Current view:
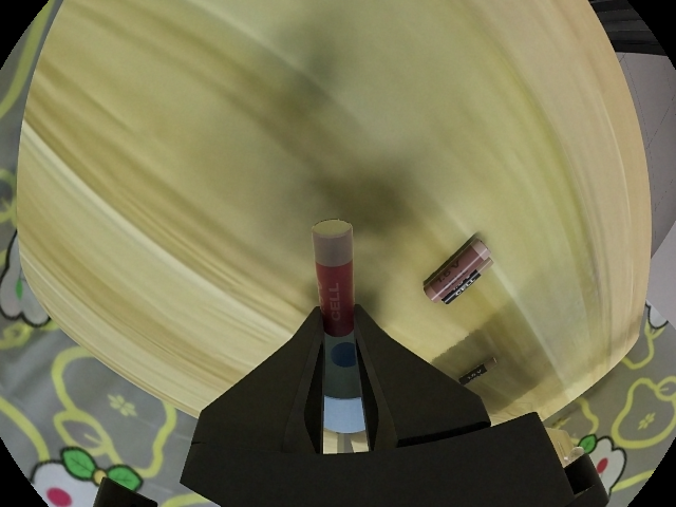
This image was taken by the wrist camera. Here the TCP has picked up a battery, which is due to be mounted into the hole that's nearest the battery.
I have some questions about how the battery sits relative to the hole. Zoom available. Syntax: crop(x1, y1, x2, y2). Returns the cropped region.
crop(260, 250, 470, 460)
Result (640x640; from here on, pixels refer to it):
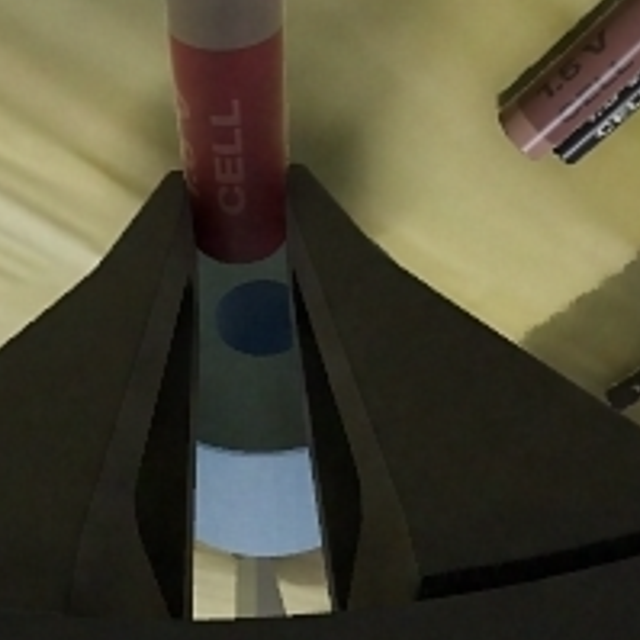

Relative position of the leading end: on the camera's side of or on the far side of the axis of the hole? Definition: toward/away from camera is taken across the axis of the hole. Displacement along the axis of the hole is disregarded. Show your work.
Leading end at (240, 236), hole at (262, 316)
Gap along the axis ≈ 24.2 mm
Pushed straight in, it lands at (246, 330)
Its miss has a component of 13.4 px towards the camera
Scale that way ≈ 4.56 px/mm
Offset = 13.4 / 4.56 = 2.9 mm
=> camera's side

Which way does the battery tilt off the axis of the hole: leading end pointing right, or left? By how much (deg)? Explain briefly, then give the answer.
Leading end at (240, 236)
30 mm back along its center line: (229, 74)
If it were straight, that would be at (230, 73)
The difference has a component of 1.4 px left
At about 7.9 px/mm, that's 1.4 / 7.9 = 0.2 mm
Its rear end leans asin(0.2 / 30) = 0° that way
=> 0°

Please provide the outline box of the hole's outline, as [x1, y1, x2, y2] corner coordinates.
[214, 280, 311, 356]

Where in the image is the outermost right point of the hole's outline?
(311, 313)

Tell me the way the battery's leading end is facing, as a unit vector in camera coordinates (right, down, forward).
[0.05, 0.85, 0.52]

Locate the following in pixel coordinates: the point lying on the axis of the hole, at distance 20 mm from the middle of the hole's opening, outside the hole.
(259, 239)
